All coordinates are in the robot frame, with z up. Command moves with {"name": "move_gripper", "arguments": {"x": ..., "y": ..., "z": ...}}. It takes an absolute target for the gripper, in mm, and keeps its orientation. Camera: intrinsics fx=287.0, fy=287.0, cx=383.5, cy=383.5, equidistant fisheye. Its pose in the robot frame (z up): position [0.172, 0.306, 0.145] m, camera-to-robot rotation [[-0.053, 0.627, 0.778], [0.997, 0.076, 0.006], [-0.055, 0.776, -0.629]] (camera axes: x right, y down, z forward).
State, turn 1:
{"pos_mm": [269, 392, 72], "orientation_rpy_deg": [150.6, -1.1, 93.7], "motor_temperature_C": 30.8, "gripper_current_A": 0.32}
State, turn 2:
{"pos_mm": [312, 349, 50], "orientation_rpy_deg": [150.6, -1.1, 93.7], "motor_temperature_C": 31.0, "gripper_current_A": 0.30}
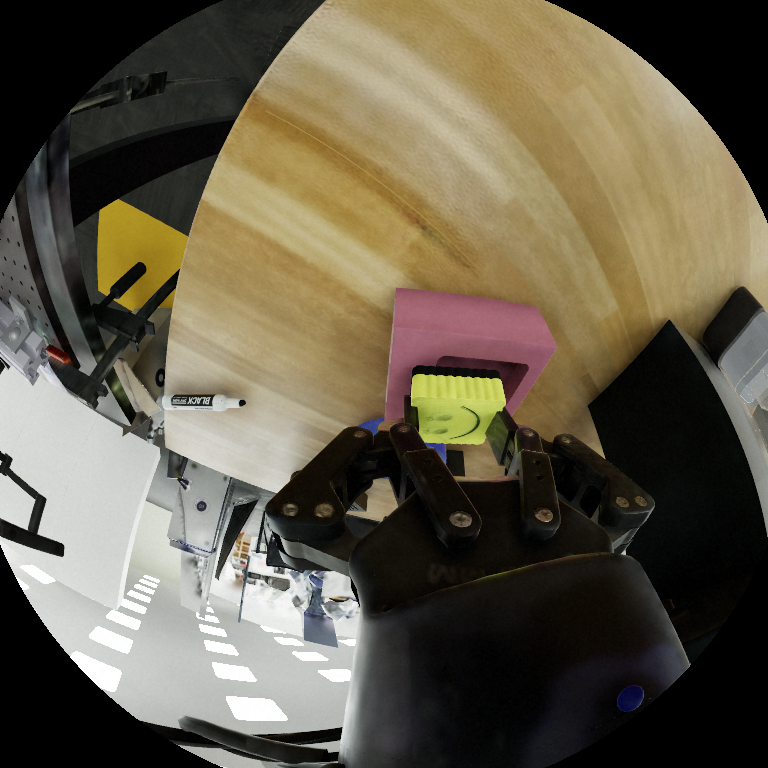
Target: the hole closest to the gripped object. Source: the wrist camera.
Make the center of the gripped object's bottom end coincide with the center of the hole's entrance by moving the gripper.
{"name": "move_gripper", "arguments": {"x": 309, "y": 363, "z": 49}}
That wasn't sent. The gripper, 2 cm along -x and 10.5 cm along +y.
{"name": "move_gripper", "arguments": {"x": 292, "y": 454, "z": 50}}
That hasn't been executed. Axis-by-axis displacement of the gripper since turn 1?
[43, -43, -22]
